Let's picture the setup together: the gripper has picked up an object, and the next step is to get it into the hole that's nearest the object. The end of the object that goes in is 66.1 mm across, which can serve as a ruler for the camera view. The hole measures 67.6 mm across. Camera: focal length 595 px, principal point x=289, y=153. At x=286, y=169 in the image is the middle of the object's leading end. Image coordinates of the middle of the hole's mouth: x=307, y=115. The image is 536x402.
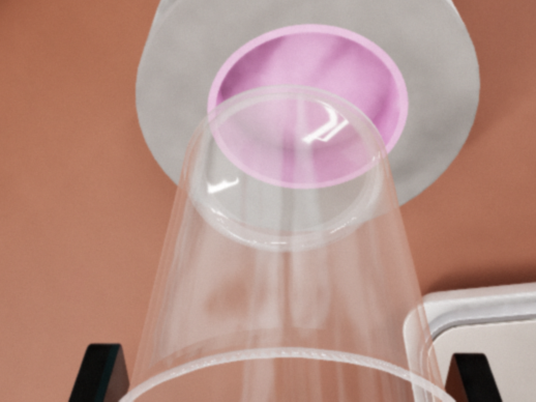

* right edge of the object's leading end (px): x=385, y=165
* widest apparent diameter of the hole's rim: 185 px
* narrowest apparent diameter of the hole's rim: 150 px
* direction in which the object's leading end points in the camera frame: [0.00, -0.57, 0.82]
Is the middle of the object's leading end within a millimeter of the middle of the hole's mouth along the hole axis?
no
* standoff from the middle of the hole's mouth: 29.5 mm
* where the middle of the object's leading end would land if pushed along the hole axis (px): x=285, y=116
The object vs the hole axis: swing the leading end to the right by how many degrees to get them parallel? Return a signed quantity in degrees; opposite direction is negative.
-0.8
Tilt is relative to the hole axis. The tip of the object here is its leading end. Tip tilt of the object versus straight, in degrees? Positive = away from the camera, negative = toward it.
+4.6°
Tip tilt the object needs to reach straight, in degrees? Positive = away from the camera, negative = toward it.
-4.6°
